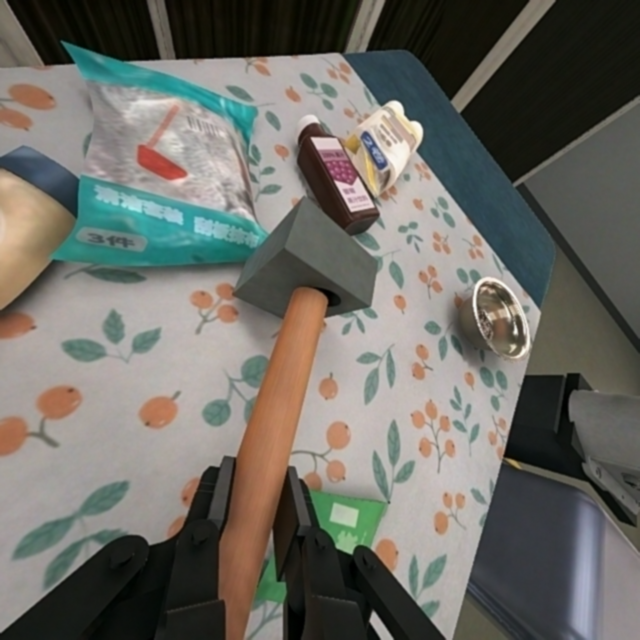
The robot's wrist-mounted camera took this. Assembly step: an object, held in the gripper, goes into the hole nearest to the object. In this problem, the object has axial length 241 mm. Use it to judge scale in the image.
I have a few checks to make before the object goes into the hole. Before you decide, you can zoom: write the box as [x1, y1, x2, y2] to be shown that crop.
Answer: [210, 240, 400, 430]
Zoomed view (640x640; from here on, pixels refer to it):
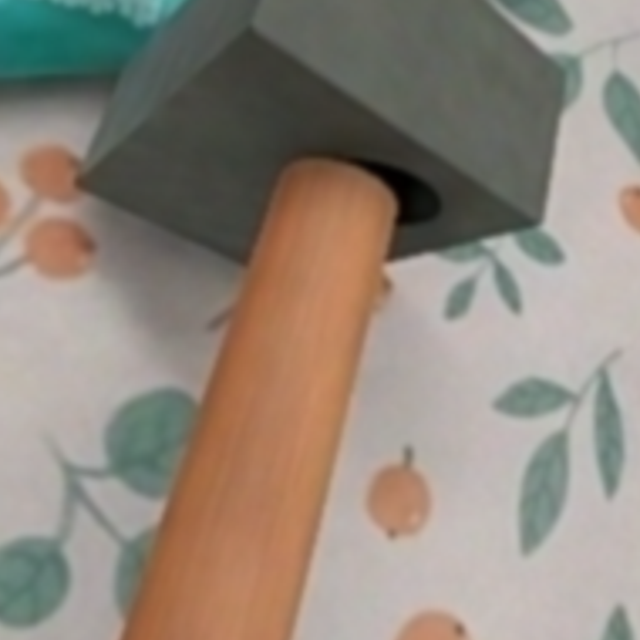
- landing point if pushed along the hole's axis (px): (342, 183)
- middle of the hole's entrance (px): (379, 194)

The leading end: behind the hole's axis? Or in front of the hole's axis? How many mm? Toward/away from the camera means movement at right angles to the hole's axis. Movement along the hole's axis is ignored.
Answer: in front, 0.4 mm
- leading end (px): (340, 190)
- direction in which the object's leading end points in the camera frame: [0.23, -0.89, 0.39]
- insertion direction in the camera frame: [0.23, -0.91, 0.35]
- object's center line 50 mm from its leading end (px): (273, 414)

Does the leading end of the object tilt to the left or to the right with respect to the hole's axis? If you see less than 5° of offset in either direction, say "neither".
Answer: neither

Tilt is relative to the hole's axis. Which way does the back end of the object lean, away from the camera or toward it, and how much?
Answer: Toward the camera, 2 degrees.
